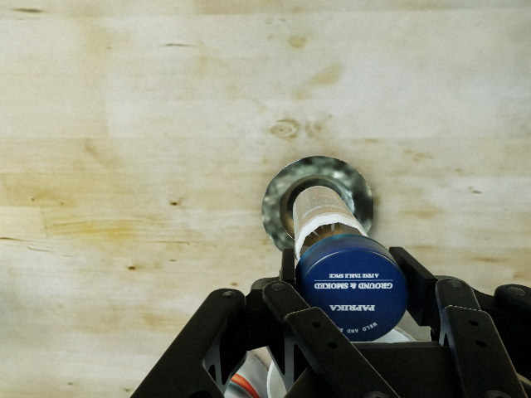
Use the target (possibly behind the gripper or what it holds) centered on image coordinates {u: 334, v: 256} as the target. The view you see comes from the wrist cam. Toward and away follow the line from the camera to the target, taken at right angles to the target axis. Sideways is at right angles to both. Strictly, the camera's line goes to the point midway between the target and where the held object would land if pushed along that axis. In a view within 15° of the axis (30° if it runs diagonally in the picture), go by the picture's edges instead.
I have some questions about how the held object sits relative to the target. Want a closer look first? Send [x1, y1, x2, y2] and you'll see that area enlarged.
[250, 170, 430, 350]
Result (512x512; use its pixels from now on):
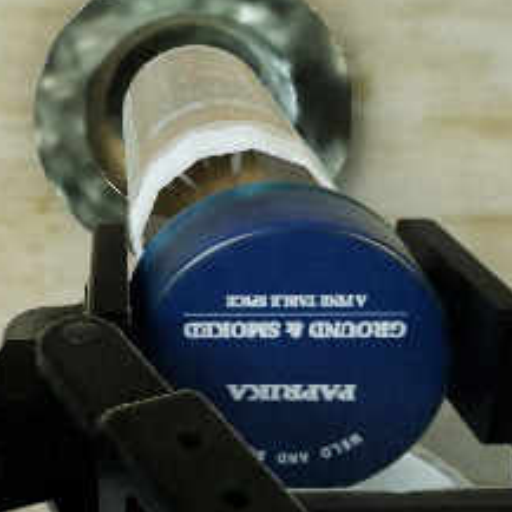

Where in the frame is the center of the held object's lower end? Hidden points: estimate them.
[271, 316]

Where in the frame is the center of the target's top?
[242, 245]

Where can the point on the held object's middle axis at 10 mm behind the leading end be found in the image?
[283, 348]

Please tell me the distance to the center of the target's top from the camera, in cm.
19.2 cm

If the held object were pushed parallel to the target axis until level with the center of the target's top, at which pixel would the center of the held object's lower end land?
[242, 243]

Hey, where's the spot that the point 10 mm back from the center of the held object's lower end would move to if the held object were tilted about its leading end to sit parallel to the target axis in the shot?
[283, 346]
